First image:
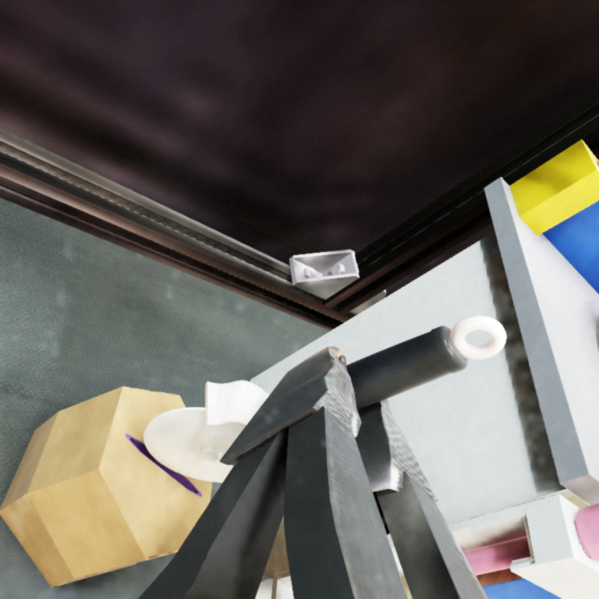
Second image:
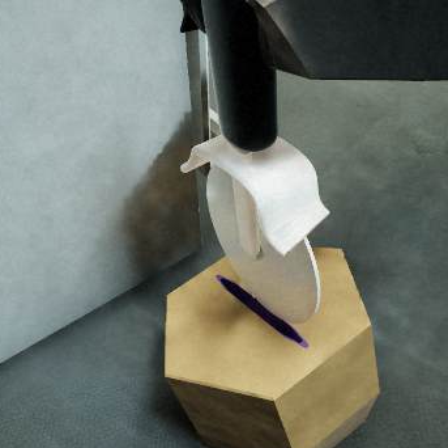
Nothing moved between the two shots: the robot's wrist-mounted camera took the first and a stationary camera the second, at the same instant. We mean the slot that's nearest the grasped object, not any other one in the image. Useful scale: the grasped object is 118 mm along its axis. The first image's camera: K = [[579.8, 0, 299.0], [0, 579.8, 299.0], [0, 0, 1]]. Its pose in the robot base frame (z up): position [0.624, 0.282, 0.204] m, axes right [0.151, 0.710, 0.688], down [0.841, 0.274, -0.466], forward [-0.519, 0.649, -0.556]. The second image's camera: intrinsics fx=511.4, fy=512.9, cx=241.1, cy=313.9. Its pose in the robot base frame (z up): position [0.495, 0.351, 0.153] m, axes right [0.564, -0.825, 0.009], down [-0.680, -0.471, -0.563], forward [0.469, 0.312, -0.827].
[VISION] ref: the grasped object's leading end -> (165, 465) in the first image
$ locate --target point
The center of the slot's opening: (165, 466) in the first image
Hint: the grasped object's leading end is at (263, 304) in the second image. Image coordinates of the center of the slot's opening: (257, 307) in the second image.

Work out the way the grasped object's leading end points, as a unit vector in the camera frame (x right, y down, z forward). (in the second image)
[0.09, 0.64, 0.76]
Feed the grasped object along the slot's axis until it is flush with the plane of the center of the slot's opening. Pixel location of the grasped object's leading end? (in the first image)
(161, 466)
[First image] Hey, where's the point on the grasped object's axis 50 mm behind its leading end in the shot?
(282, 420)
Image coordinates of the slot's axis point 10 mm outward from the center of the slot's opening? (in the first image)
(190, 458)
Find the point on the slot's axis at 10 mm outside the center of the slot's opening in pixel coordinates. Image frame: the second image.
(248, 280)
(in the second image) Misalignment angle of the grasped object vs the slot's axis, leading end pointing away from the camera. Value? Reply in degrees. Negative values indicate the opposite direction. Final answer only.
7
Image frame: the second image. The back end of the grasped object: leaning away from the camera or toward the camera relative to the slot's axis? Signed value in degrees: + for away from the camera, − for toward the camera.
-7
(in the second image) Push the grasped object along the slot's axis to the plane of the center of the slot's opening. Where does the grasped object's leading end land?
(265, 308)
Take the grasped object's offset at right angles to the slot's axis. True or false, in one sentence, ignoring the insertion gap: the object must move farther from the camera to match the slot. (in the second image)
True, it must move farther from the camera.
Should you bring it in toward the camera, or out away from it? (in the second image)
Out away from it
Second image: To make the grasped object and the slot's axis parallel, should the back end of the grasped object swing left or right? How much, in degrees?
Left, 9°
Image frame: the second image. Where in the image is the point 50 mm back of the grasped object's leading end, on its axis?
(248, 132)
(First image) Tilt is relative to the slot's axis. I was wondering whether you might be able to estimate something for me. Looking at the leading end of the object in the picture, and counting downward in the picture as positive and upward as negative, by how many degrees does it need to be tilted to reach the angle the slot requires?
-2°
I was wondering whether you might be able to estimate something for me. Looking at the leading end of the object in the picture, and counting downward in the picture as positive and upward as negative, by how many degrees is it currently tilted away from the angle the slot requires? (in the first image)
+2°
